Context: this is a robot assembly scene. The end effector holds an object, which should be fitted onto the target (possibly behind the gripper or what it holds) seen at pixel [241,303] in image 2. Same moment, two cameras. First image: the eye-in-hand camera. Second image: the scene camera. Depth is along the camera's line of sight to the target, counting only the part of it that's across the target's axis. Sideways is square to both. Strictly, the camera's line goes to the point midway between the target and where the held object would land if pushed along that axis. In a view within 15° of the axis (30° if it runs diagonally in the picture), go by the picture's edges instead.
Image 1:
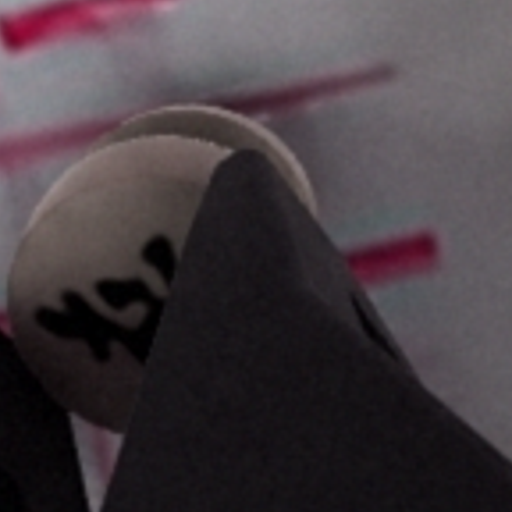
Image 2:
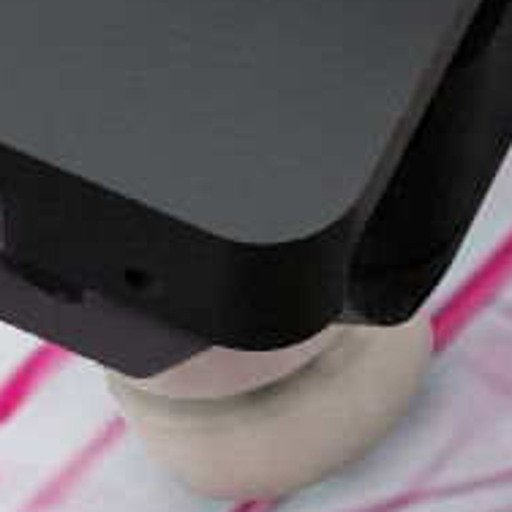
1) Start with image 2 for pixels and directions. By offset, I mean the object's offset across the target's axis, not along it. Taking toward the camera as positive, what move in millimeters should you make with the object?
-1.1 mm

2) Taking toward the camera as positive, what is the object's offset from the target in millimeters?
1.1 mm

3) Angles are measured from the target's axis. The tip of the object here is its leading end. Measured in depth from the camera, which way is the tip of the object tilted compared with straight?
Away from the camera

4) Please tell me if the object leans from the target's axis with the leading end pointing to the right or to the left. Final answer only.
Left
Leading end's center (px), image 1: x=168, y=265
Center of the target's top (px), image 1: x=180, y=243
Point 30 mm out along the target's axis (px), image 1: x=114, y=310
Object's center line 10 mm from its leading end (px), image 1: x=155, y=318
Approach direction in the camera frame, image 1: [0.24, 0.01, 0.97]
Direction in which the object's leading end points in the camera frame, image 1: [0.18, -0.27, 0.95]
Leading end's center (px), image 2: x=218, y=265
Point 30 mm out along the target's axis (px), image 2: x=85, y=45
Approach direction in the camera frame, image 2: [0.35, 0.64, 0.68]
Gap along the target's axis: 5.6 mm
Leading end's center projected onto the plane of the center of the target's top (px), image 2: x=245, y=311
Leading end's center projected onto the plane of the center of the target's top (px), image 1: x=178, y=254
